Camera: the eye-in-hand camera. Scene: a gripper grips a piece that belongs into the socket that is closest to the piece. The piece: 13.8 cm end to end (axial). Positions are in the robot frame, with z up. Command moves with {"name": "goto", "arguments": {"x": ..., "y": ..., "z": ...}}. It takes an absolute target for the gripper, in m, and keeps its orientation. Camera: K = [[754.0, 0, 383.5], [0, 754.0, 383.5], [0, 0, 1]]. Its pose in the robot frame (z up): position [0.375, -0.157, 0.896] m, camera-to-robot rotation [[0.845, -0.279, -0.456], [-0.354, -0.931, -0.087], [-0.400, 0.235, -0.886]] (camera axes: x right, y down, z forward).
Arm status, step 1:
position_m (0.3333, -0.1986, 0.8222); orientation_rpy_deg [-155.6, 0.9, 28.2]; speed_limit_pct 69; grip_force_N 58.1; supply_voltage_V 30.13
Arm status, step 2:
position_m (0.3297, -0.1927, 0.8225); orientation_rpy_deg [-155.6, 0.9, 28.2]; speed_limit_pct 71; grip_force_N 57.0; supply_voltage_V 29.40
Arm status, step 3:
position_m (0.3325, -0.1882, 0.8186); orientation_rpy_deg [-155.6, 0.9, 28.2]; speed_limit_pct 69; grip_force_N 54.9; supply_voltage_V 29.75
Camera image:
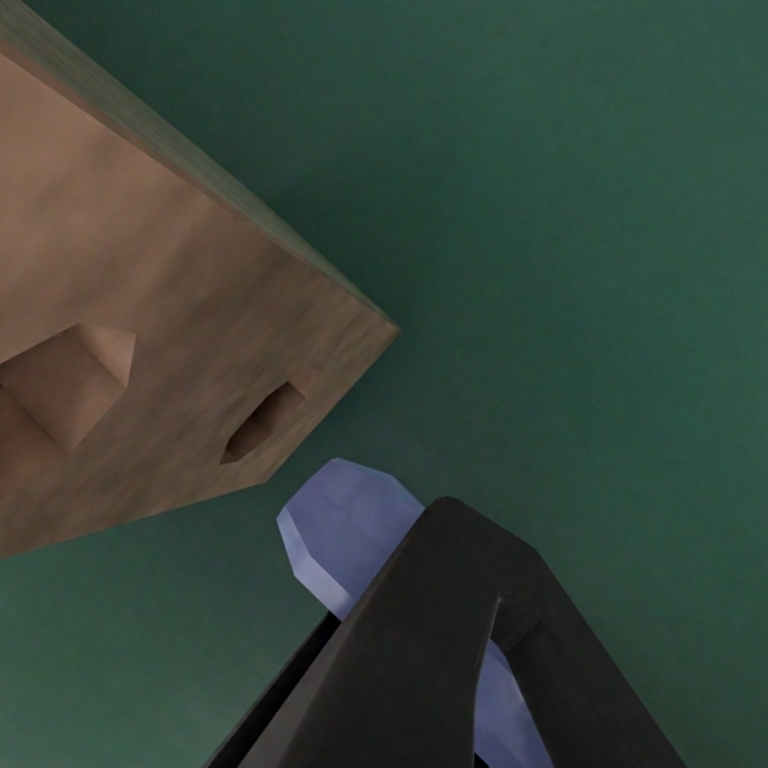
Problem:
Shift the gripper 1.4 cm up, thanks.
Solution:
{"name": "goto", "arguments": {"x": 0.3325, "y": -0.1882, "z": 0.8326}}
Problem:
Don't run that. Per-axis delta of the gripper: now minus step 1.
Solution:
(-0.0008, 0.0104, -0.0036)
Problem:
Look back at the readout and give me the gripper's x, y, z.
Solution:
(0.3325, -0.1882, 0.8186)
